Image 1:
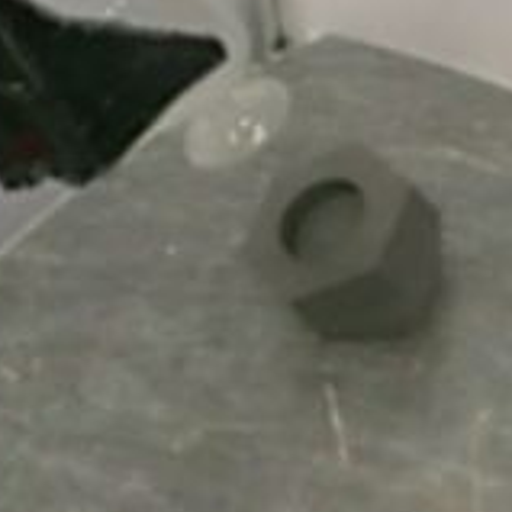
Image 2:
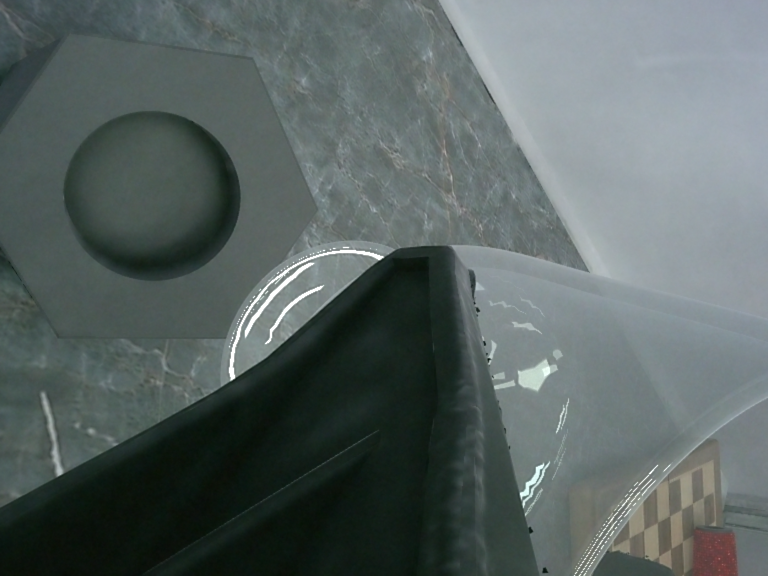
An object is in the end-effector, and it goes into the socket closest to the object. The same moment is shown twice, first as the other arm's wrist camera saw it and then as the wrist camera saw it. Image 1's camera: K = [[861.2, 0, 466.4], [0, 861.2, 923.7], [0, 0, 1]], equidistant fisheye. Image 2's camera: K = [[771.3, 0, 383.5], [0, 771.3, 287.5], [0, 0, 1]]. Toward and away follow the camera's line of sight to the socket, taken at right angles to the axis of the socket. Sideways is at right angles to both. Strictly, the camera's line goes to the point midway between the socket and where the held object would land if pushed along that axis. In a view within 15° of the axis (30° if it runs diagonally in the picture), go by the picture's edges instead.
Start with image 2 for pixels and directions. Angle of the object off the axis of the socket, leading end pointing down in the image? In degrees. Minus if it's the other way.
4
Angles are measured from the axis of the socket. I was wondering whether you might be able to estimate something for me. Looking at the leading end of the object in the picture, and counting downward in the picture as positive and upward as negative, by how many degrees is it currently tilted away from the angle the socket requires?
+4°
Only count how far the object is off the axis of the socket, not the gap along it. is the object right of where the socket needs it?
yes
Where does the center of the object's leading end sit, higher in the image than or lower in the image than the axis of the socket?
Lower
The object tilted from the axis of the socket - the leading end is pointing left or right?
Left
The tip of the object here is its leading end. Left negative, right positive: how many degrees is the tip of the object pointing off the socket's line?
-3°
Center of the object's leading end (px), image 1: [238, 124]
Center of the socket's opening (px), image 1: [320, 218]
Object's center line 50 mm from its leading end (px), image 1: [175, 70]
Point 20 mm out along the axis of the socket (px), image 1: [302, 205]
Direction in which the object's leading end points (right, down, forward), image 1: [0.34, -0.19, 0.92]
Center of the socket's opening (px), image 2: [155, 198]
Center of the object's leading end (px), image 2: [341, 363]
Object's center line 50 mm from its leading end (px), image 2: [453, 444]
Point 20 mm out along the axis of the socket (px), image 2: [162, 208]
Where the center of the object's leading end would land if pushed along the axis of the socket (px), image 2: [233, 246]
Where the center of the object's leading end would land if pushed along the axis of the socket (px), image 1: [365, 221]
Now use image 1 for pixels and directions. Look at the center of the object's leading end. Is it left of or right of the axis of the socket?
Right
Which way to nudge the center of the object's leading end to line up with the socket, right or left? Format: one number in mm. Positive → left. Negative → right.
15.4
